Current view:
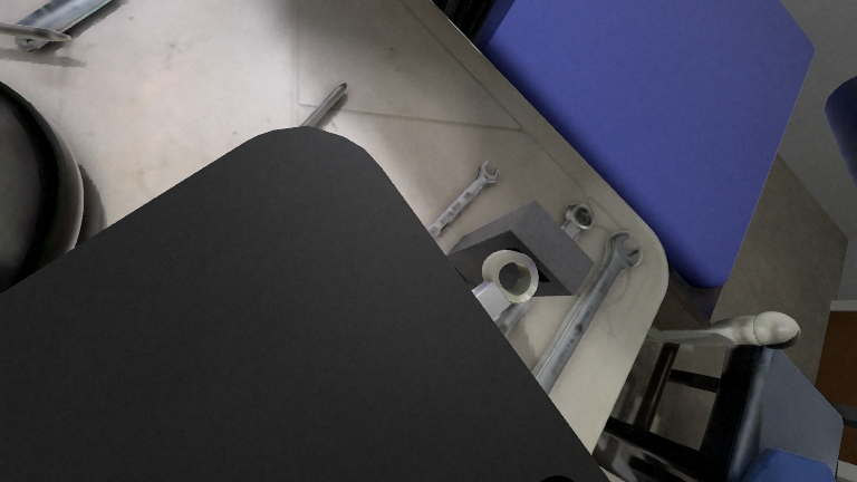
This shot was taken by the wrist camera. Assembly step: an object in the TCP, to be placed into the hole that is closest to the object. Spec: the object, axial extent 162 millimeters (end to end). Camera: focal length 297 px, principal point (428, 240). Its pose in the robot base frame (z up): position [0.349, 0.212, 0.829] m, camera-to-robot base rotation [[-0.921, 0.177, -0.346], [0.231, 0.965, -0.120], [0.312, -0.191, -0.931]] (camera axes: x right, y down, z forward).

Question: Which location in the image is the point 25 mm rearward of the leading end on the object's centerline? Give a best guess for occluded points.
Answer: (487, 295)
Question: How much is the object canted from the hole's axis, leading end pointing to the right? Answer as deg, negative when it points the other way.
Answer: 13
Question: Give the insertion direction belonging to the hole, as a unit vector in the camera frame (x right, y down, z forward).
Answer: [0.64, -0.68, 0.35]
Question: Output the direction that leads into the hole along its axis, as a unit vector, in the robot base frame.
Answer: [-0.83, -0.55, 0.00]
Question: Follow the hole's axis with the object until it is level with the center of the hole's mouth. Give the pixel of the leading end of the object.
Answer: (537, 250)
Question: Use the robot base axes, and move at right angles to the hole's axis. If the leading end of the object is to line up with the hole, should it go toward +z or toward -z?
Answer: -z
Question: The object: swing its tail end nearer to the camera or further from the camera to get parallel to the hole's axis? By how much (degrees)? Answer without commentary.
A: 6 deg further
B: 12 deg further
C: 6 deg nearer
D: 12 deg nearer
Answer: C
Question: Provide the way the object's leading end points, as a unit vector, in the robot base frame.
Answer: [-0.90, -0.40, 0.18]
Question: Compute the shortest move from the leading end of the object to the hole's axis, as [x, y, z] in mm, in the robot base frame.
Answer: [-3.9, 5.9, -15.1]
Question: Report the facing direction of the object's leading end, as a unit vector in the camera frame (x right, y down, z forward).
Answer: [0.79, -0.58, 0.19]
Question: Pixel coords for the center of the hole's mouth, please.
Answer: (527, 265)
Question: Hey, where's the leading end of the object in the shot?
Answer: (529, 260)
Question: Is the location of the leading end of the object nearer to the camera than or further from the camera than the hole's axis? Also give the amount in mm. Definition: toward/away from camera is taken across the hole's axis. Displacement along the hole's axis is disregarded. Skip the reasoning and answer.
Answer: Nearer, 17 mm
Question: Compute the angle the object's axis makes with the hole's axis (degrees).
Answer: 14 deg
